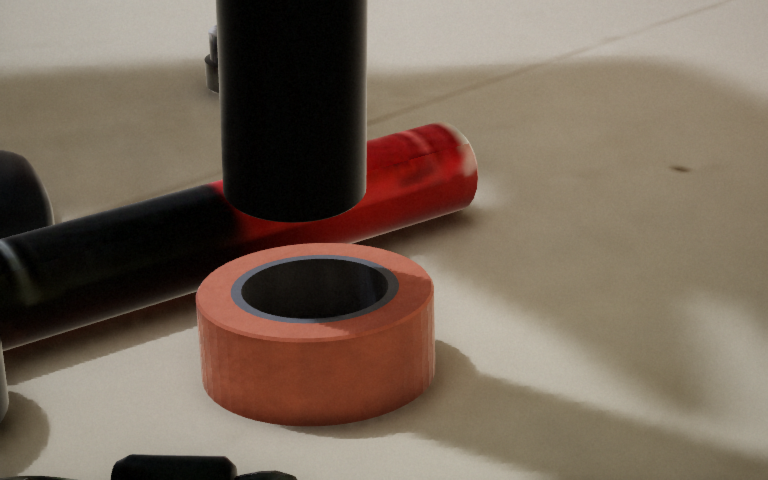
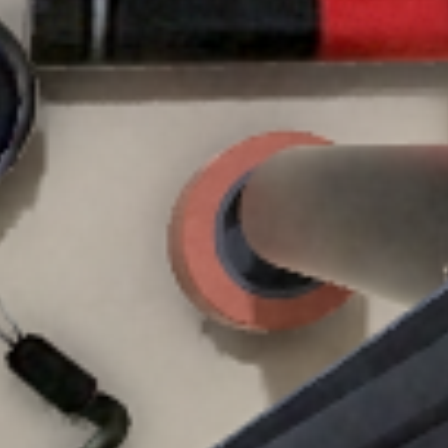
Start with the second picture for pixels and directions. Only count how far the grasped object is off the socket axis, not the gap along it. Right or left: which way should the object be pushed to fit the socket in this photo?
It should be pushed to the right.

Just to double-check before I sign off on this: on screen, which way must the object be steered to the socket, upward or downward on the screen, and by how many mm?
Downward, 4 mm

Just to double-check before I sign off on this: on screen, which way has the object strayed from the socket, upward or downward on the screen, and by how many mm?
Upward, 4 mm

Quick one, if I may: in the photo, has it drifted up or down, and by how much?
Up, 4 mm

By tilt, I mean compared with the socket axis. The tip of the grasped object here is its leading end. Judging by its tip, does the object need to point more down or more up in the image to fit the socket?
down

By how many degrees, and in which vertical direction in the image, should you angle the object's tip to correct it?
6° down
